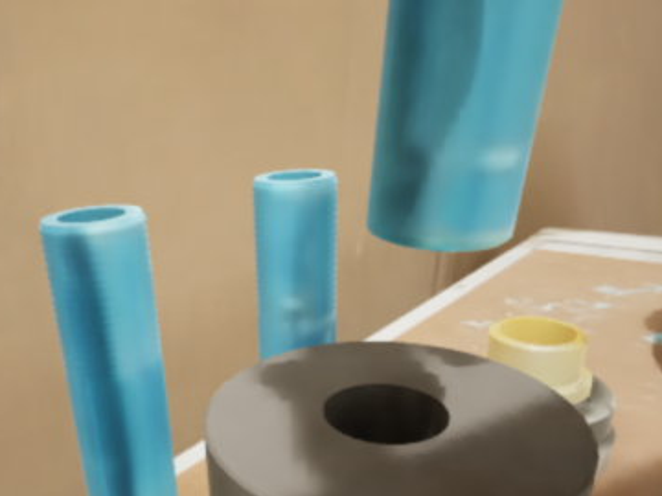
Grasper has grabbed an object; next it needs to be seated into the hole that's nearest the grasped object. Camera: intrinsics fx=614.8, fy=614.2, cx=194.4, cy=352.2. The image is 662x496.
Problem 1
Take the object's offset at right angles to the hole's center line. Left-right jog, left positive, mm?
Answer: 6.4 mm
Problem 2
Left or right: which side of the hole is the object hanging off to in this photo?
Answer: right
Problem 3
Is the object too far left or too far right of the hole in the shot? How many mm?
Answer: Right, 6.4 mm
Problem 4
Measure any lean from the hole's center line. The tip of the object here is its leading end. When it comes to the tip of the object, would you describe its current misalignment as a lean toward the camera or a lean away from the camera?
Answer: Away
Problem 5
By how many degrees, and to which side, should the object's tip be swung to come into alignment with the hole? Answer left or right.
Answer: 4 degrees, right
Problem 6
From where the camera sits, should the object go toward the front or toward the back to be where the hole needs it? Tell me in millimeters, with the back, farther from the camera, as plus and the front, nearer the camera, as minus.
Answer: +1.7 mm
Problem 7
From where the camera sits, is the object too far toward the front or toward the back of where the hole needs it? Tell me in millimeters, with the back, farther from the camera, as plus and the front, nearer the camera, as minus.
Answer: -1.7 mm
